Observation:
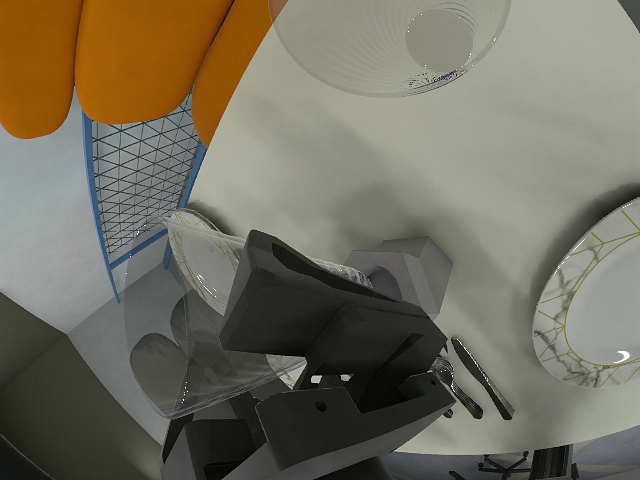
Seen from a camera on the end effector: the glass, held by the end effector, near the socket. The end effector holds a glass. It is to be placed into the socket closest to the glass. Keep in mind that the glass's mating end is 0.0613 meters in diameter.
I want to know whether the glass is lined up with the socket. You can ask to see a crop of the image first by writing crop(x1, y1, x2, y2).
crop(130, 100, 510, 480)
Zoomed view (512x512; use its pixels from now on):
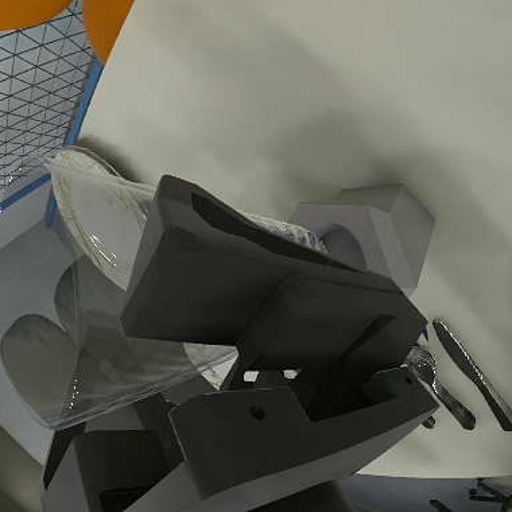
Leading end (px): (288, 273)
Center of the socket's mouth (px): (318, 274)
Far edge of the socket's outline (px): (278, 271)
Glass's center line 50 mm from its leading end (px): (231, 280)
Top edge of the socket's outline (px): (323, 221)
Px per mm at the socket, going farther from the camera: 1.3
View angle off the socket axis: 37 deg
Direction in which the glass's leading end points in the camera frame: [0.60, 0.12, 0.79]
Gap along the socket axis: 19 mm
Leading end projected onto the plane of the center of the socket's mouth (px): (308, 275)
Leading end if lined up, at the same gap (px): (298, 272)
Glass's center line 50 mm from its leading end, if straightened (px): (220, 266)

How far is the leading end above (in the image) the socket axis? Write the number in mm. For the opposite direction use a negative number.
-1

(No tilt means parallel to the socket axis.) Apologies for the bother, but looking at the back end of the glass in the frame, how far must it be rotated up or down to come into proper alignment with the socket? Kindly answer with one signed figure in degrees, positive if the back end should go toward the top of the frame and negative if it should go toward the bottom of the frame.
+7°

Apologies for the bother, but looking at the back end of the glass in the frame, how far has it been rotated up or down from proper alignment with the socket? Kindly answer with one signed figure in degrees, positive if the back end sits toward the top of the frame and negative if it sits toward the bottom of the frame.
-7°

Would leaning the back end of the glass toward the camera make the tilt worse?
Yes

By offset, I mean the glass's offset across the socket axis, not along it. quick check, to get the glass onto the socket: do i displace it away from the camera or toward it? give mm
toward the camera, 8 mm

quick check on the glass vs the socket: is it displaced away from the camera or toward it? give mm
away from the camera, 8 mm
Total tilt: 12 deg
